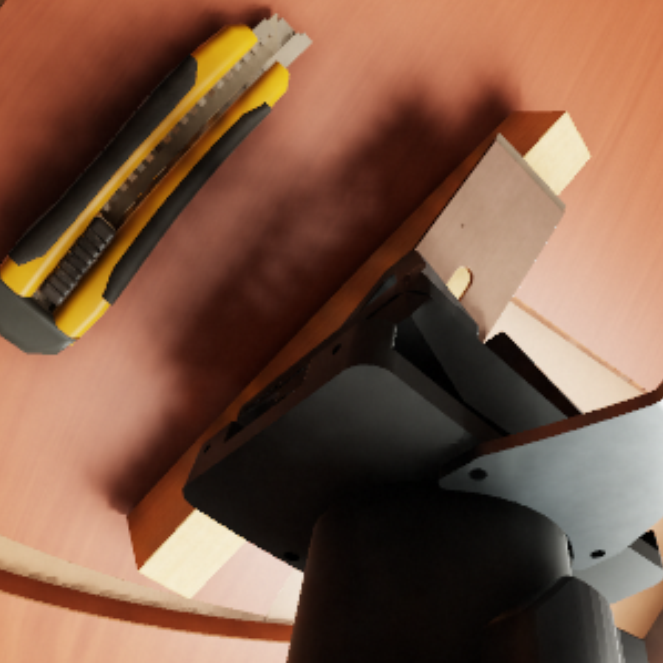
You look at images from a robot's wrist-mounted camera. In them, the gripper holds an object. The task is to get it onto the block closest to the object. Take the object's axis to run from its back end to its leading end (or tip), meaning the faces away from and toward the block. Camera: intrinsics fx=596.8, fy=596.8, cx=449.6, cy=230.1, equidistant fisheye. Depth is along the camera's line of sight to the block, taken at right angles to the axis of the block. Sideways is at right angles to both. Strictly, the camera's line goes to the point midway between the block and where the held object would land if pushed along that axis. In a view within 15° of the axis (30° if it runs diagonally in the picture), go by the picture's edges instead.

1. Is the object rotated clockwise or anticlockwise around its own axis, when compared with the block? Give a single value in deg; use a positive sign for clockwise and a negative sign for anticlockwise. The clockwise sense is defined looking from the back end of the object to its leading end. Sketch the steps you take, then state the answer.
Across its leading end, its midline runs from (278, 535) to (533, 170)
Matched to the block, that would run from (264, 525) to (542, 180)
So it's rolled about 4° anticlockwise
So: -4

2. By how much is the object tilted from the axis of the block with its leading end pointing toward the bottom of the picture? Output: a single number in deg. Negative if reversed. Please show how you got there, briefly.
Leading end at (417, 339)
10 mm back along its center line: (431, 341)
If it were straight, that would be at (432, 347)
The difference has a component of 4.6 px toward the top of the picture
At about 2.95 px/mm, that's 4.6 / 2.95 = 1.6 mm
Its back end leans asin(1.6 / 10) = 9° that way, so its leading end points toward the bottom of the picture
So: +9

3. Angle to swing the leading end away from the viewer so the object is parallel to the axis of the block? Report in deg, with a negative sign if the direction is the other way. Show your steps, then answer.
Leading end at (417, 339)
10 mm back along its center line: (431, 341)
If it were straight, that would be at (432, 347)
The difference has a component of 4.5 px toward the viewer
At about 2.36 px/mm, that's 4.5 / 2.36 = 1.9 mm
Its back end leans asin(1.9 / 10) = 11° that way, so its leading end points away from the viewer
So: -11

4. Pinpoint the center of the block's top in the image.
(382, 352)

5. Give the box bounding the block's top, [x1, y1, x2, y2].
[135, 109, 592, 600]

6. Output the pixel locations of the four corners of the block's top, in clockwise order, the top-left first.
(566, 109), (592, 156), (189, 600), (135, 571)

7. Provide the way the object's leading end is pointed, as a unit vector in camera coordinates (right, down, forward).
[-0.49, 0.09, 0.86]

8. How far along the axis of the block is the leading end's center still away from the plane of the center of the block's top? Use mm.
21.1 mm

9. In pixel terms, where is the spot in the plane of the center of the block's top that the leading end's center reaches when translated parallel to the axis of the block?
(389, 322)

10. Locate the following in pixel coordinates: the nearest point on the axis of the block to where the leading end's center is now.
(409, 371)
